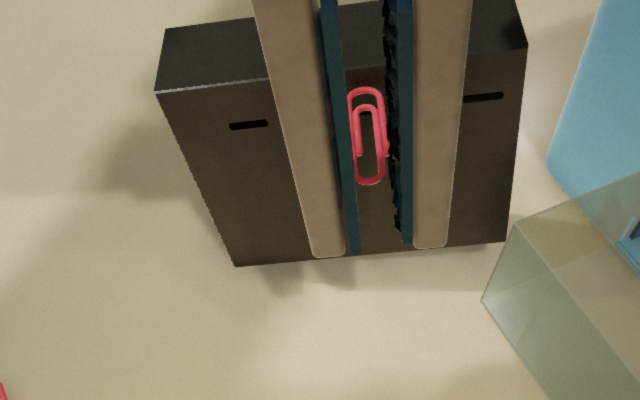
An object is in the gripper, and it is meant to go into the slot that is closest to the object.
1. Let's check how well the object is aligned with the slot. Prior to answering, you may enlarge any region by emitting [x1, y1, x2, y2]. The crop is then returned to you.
[280, 20, 480, 220]
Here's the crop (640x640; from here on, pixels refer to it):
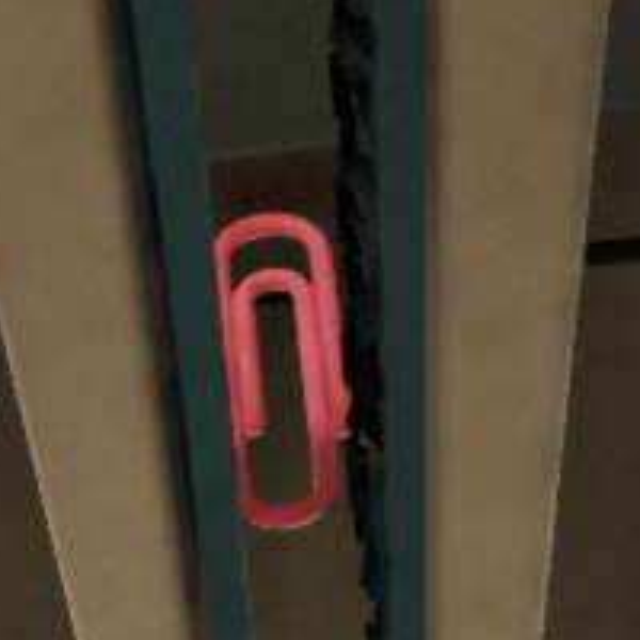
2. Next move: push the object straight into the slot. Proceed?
No. Swing the object's rear end 4 degrees farther from the camera, pivoting on its leading end. Move the object 8.1 mm farther from the camera. Then guide it straight in.
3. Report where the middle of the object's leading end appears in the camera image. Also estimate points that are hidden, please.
(264,217)
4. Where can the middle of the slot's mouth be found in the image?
(267,292)
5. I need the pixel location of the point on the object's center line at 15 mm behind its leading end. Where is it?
(280,363)
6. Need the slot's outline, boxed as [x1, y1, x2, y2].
[201, 274, 333, 310]
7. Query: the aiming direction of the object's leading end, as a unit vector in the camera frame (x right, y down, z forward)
[-0.03, -0.74, 0.67]
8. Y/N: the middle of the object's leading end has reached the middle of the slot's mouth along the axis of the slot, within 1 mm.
yes
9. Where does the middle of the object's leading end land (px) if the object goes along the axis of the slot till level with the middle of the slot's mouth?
(264,210)
